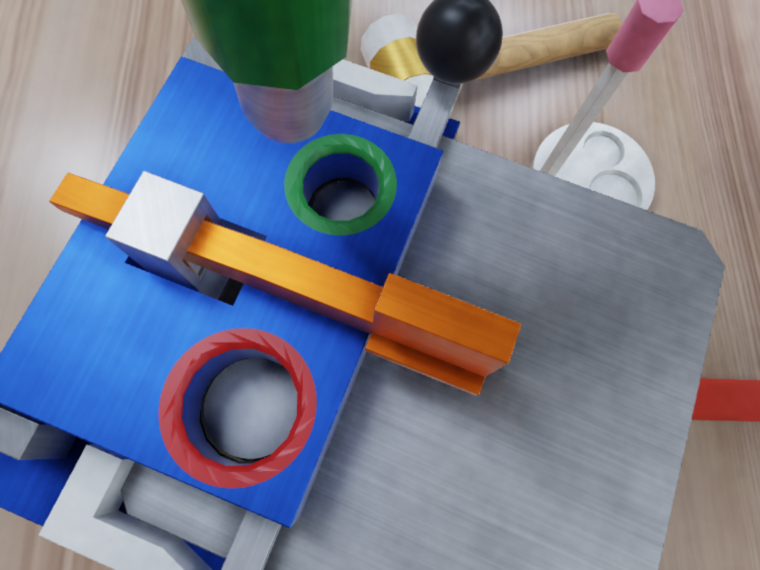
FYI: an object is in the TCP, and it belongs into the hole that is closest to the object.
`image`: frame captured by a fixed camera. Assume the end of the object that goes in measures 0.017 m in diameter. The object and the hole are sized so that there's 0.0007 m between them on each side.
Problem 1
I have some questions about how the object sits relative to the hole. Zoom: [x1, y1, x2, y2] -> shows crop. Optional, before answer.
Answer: [130, 0, 450, 320]
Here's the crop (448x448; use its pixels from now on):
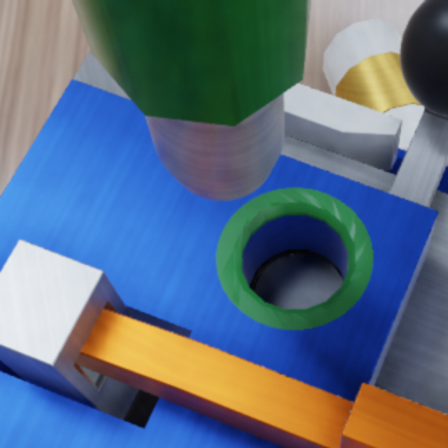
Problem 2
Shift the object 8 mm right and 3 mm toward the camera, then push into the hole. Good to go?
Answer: No. Tilt the object's upper end 2.6° left and 3.5° away from the camera, pivoting on its bottom. Then make that move, and slide it straight in.
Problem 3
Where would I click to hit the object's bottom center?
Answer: [222, 154]
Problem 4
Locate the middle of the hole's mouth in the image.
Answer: [294, 256]
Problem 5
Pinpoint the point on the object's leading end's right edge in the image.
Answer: [276, 148]
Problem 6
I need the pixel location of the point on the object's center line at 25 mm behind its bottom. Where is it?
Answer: [202, 21]
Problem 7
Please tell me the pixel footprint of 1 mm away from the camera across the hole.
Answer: 5.3
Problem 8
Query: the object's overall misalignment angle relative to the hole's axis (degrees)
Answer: 4.4°
